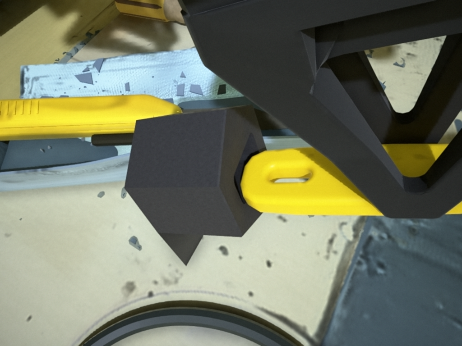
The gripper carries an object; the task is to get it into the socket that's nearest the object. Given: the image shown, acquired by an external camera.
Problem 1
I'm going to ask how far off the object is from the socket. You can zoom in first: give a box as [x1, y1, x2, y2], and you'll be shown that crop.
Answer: [180, 110, 350, 280]
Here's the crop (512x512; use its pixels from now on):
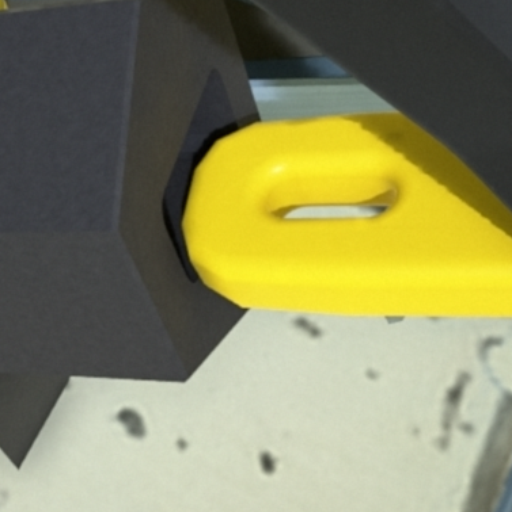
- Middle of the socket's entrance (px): [205, 171]
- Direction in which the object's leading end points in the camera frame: [-0.91, 0.02, 0.41]
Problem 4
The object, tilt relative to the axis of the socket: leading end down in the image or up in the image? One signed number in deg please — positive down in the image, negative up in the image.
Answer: 0
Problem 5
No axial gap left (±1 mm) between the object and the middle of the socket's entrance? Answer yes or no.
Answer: Yes
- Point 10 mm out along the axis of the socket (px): [279, 169]
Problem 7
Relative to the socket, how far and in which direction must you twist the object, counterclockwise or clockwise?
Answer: Twist it 11° clockwise.
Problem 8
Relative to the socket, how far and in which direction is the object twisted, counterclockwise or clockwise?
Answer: It's twisted 11° counterclockwise.
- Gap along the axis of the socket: 0 mm
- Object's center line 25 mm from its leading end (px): [399, 210]
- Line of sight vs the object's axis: 68 deg
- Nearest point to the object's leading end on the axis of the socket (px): [208, 171]
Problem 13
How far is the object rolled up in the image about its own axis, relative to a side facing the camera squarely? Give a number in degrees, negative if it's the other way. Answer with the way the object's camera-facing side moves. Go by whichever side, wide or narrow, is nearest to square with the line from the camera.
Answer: 34
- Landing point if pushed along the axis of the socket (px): [192, 213]
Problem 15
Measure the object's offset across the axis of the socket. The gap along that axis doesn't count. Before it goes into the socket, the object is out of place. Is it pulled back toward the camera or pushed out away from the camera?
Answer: Pulled back
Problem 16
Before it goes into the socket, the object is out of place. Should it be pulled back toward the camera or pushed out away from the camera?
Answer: Pushed out
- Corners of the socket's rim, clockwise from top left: [215, 58], [243, 142], [194, 294], [157, 208]
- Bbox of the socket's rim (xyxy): [157, 58, 243, 294]
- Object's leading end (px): [196, 213]
